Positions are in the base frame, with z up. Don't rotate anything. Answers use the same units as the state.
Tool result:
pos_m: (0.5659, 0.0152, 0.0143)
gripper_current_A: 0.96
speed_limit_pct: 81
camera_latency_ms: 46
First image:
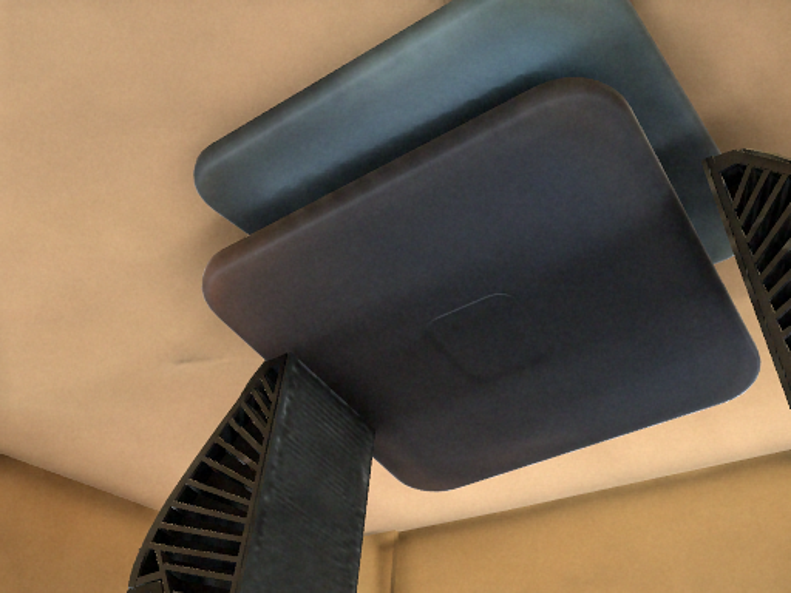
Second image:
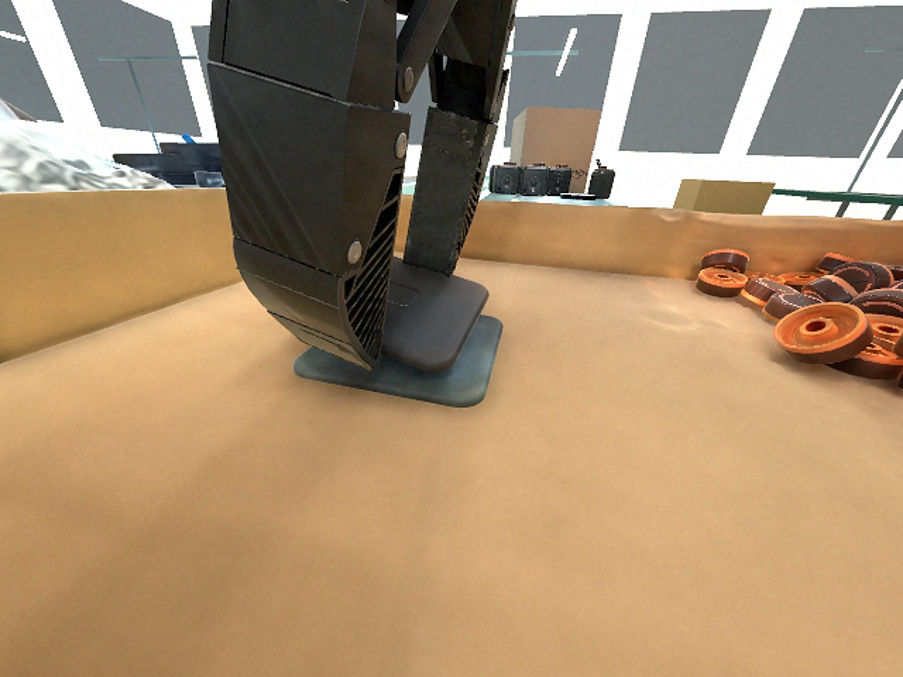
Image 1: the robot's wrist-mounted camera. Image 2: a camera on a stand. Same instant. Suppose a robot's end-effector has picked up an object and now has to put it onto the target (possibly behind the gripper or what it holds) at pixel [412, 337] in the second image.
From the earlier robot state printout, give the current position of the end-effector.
(0.5659, 0.0152, 0.0143)

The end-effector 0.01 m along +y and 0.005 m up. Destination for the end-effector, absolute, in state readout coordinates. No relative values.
(0.5659, 0.0252, 0.0193)
